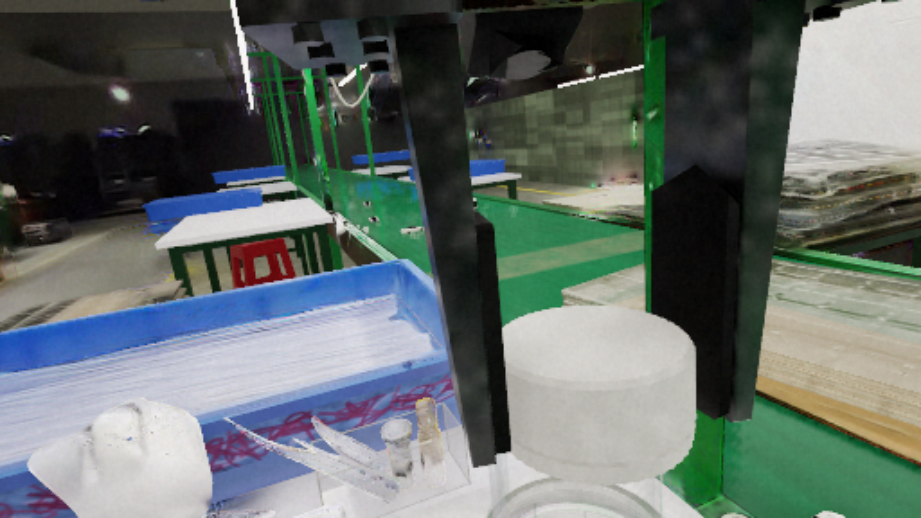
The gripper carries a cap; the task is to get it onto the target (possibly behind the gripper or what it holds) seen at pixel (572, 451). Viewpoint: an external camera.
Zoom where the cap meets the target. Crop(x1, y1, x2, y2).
crop(410, 158, 770, 518)
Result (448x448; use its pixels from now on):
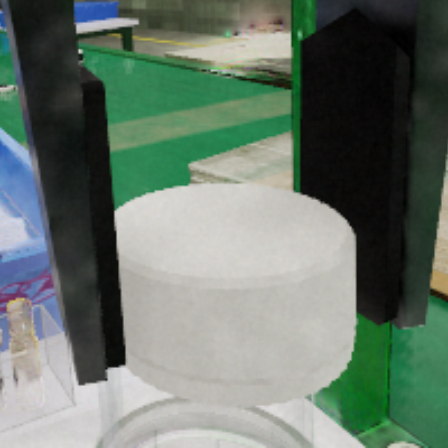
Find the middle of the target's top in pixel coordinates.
(201, 364)
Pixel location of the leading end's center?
(224, 327)
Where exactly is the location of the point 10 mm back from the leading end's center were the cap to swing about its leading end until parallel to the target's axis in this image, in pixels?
(222, 272)
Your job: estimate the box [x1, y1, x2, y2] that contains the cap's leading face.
[107, 271, 353, 408]
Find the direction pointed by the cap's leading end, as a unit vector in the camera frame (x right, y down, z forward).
[0.10, 0.97, 0.23]
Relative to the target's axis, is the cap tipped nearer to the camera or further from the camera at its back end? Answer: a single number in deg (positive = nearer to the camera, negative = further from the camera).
-1
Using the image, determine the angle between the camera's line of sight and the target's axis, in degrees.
54 degrees
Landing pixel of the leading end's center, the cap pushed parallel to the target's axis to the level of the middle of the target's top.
(224, 341)
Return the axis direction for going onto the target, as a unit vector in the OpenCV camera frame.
[0.10, 0.96, 0.24]
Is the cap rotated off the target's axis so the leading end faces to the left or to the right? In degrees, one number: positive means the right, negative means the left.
0
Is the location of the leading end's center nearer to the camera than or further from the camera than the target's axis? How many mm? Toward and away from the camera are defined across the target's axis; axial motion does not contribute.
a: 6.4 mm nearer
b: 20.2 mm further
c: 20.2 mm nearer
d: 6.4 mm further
d
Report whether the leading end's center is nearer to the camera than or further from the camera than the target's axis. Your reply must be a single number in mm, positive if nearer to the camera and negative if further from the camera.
-6.4
